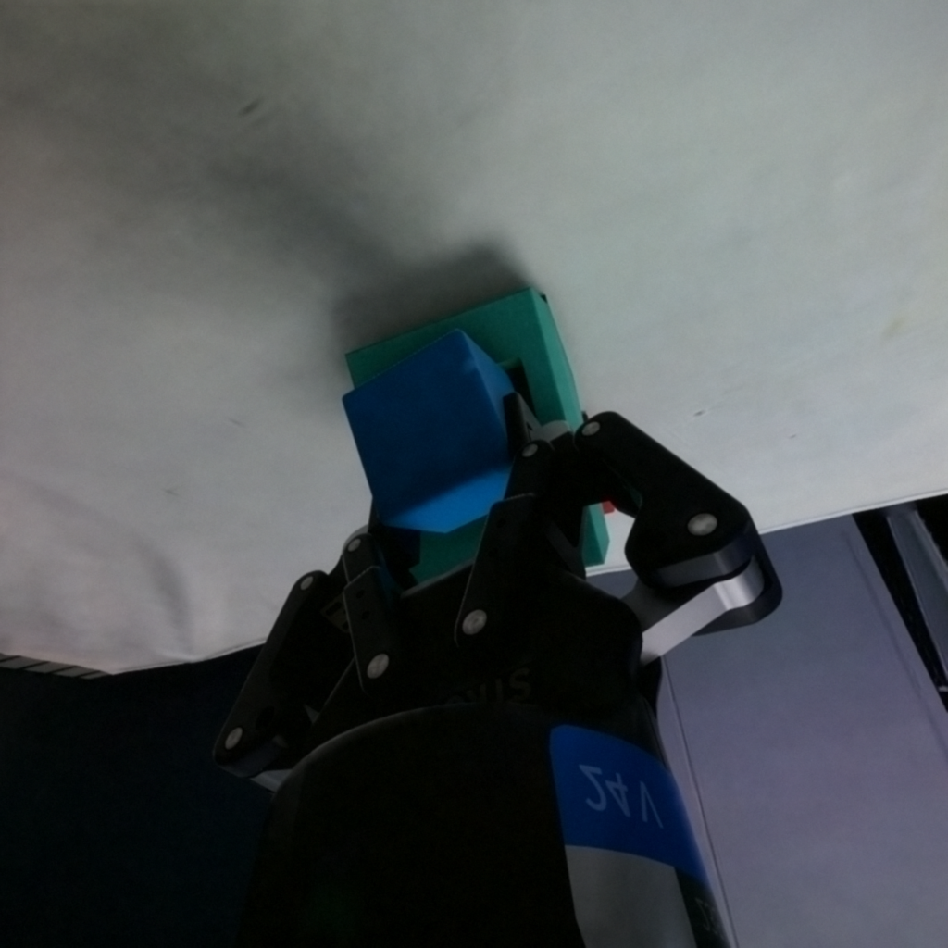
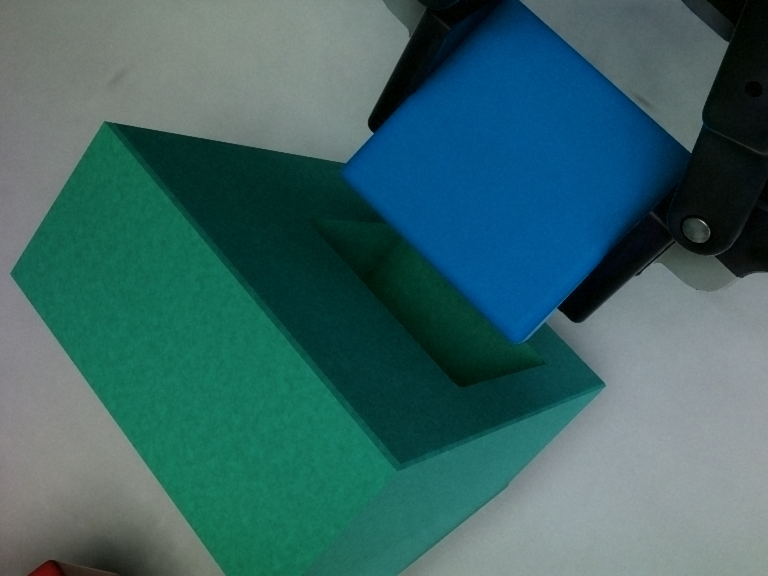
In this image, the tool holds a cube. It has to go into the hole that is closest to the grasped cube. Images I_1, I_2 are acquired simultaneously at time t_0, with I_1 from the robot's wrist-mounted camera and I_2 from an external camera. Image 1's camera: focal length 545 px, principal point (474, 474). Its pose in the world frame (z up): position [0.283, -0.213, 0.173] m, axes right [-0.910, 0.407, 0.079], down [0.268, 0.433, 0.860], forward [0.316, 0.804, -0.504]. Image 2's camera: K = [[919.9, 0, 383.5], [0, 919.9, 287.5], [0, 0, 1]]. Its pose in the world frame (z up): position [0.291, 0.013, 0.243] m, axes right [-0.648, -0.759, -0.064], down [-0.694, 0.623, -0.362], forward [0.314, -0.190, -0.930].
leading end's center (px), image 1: (476, 453)
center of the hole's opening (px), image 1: (479, 433)
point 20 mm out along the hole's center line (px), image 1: (464, 436)
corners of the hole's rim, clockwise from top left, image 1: (409, 391), (520, 356), (553, 477), (441, 505)
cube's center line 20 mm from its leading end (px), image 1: (456, 444)
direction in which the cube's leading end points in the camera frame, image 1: [0.39, 0.15, 0.91]
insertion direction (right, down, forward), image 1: [0.29, -0.12, 0.95]
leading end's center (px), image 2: (437, 267)
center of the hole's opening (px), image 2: (433, 295)
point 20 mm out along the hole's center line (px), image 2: (488, 231)
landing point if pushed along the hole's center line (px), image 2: (415, 293)
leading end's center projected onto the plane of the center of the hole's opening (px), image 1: (482, 452)

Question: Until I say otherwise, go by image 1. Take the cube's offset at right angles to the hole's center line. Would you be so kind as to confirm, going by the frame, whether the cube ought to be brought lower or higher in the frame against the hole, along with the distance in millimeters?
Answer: Higher, 7.9 mm

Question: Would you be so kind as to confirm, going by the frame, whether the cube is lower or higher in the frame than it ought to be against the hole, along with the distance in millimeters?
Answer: Lower, 7.9 mm

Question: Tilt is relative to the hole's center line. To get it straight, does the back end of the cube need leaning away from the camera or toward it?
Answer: Toward the camera

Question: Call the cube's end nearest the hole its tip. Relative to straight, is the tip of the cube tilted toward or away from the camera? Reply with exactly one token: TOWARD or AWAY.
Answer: TOWARD

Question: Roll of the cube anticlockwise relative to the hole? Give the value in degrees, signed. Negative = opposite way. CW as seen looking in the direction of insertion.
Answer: 11.4

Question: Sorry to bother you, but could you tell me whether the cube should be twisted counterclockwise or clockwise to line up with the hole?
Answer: Clockwise

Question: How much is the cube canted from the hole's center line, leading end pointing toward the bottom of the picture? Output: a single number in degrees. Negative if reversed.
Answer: 16.4

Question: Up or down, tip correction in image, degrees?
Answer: Up 16.4°

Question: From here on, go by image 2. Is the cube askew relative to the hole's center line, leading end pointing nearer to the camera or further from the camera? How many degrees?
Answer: nearer, 16.2°

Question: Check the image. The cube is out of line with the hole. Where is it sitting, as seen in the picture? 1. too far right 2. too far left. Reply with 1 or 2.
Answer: 2
